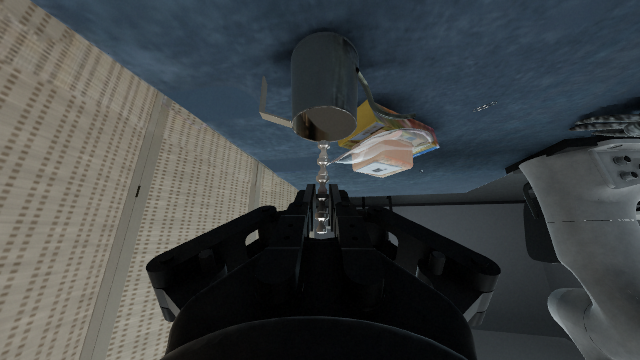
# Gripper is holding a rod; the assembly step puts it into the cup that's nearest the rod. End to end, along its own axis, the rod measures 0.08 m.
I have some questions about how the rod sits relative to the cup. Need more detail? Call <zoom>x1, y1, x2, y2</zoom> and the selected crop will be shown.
<zoom>260, 50, 400, 190</zoom>
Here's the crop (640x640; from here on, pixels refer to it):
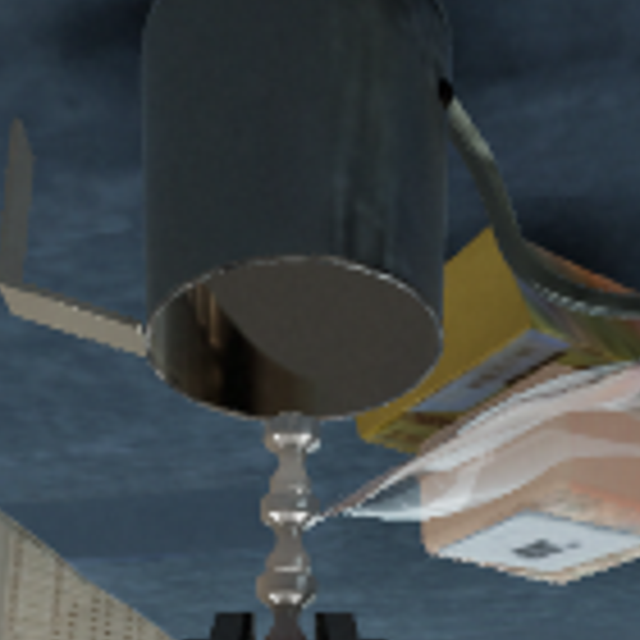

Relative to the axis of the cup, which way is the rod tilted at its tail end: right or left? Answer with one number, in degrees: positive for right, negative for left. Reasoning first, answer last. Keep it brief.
Leading end at (292, 424)
30 mm back along its center line: (288, 566)
If it were straight, that would be at (292, 566)
The difference has a component of 4.0 px left
At about 5.22 px/mm, that's 4.0 / 5.22 = 0.8 mm
Its tail end leans asin(0.8 / 30) = 2° that way, so its leading end points right
Final answer: -2

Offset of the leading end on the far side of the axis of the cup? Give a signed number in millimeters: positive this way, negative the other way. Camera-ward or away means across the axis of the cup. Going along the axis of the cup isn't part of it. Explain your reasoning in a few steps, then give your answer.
Leading end at (292, 424), cup at (293, 354)
Gap along the axis ≈ 22.9 mm
Pushed straight in, it lands at (292, 325)
Its miss has a component of 28.9 px to the near side
Scale that way ≈ 2.6 px/mm
Offset = 28.9 / 2.6 = 11.1 mm
Final answer: -11.1
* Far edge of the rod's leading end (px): (292, 437)
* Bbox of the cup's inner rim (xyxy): [150, 263, 437, 420]
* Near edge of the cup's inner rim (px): (293, 262)
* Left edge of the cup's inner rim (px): (151, 355)
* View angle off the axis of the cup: 58°
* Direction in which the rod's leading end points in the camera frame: [0.03, -0.96, 0.27]
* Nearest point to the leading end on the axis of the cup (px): (293, 448)
